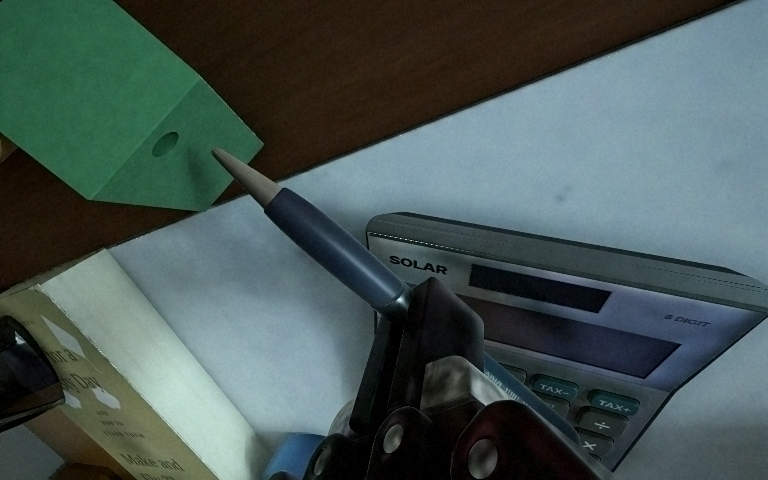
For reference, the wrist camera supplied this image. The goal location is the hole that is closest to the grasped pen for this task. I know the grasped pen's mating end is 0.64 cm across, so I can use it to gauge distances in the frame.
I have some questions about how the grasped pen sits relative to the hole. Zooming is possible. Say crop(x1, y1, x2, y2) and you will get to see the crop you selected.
crop(80, 0, 340, 260)
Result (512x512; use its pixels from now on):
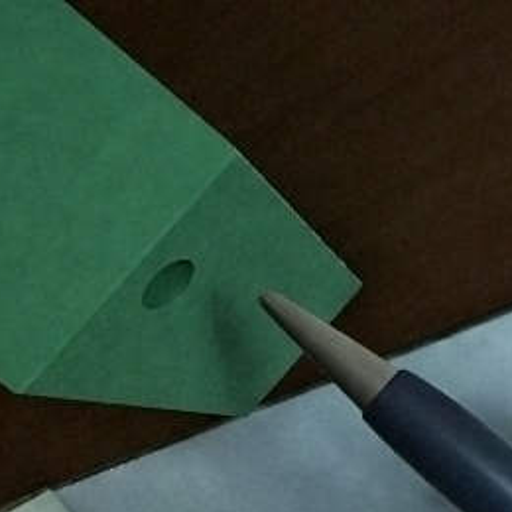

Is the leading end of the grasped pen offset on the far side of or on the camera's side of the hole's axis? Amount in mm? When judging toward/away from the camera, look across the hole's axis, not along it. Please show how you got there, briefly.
Leading end at (261, 293), hole at (168, 284)
Gap along the axis ≈ 8.7 mm
Pushed straight in, it lands at (197, 239)
Its miss has a component of 11.0 px towards the camera
Scale that way ≈ 4.48 px/mm
Offset = 11.0 / 4.48 = 2.5 mm
Answer: camera's side, 2.5 mm

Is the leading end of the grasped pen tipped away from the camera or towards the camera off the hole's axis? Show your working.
If it were straight, the grasped pen would be seen about 69° from end-on
It's seen about 80° from end-on
Its back end leans 80 - 69 = 11° away from the camera, so its leading end points towards the camera
Answer: towards

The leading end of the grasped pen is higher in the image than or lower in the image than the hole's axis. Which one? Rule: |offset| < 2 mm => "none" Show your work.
Leading end at (261, 293), hole at (168, 284)
Gap along the axis ≈ 8.7 mm
Pushed straight in, it lands at (197, 239)
Its miss has a component of 53.2 px up in the image
Scale that way ≈ 9.09 px/mm
Offset = 53.2 / 9.09 = 5.9 mm
Answer: higher

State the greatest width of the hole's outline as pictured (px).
66 px

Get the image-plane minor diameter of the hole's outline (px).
31 px

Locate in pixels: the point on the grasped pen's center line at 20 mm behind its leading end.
(402, 411)

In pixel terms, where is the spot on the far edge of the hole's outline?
(181, 293)

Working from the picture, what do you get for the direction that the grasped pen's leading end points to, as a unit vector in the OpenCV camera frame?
[-0.71, -0.64, -0.29]

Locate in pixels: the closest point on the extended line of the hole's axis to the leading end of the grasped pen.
(231, 336)
